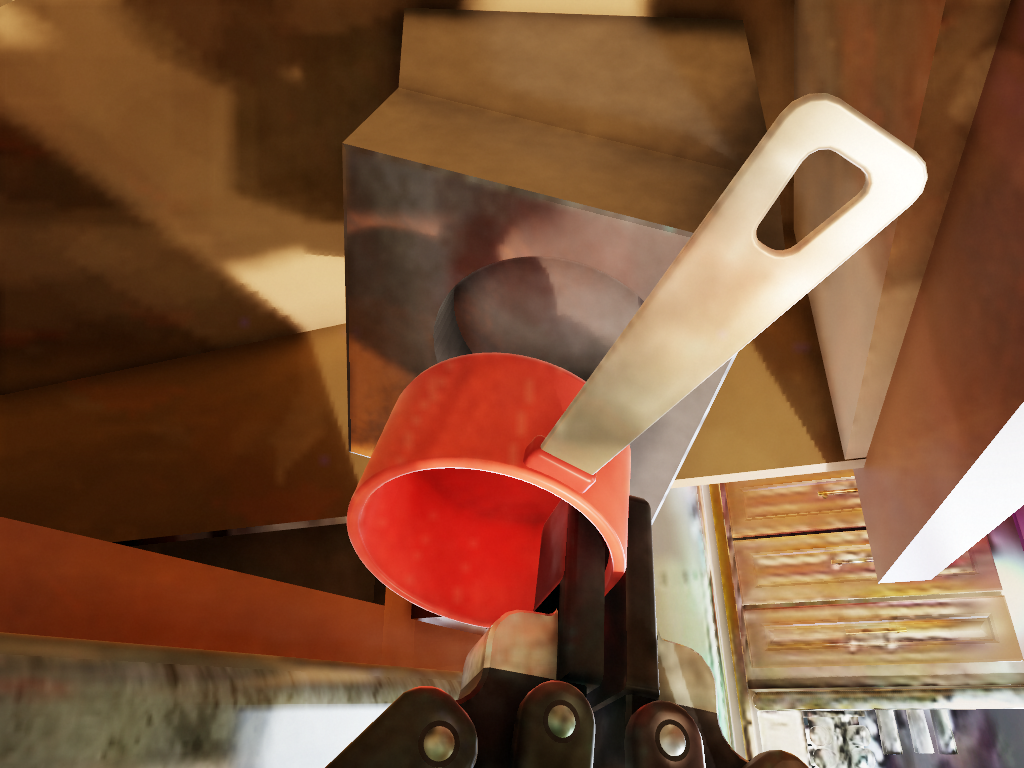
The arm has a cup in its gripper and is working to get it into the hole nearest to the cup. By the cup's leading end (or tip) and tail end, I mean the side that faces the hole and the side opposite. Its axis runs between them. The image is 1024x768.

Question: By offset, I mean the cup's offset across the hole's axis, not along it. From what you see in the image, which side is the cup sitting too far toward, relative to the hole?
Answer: The left

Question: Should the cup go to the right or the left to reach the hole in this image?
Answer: The right

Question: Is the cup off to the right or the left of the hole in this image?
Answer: The left

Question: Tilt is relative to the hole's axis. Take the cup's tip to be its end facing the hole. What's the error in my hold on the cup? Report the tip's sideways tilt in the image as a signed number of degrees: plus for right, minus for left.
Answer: -3.2°

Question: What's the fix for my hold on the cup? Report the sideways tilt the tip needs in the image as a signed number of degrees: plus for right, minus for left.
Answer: 3.2°

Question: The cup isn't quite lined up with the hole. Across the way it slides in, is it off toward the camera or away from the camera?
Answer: away
